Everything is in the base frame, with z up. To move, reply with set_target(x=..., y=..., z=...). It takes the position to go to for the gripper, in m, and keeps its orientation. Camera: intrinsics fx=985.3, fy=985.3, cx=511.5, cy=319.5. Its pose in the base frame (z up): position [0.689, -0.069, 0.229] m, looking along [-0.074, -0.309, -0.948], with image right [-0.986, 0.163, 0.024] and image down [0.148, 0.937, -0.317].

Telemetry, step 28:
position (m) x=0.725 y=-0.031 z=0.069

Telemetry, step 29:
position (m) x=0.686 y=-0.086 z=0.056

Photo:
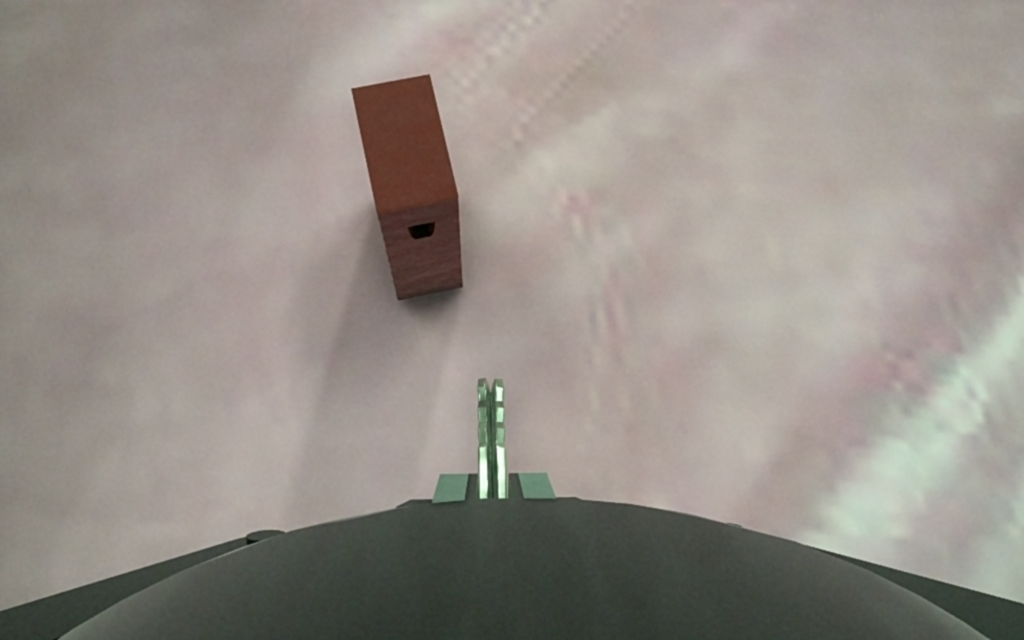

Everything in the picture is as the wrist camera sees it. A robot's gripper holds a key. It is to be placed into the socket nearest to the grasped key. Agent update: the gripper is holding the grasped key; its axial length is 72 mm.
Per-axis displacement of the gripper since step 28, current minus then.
x=-0.039 y=-0.055 z=-0.013
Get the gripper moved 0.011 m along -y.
set_target(x=0.686, y=-0.097, z=0.056)
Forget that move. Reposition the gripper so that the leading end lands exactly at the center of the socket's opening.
set_target(x=0.695, y=-0.120, z=0.058)
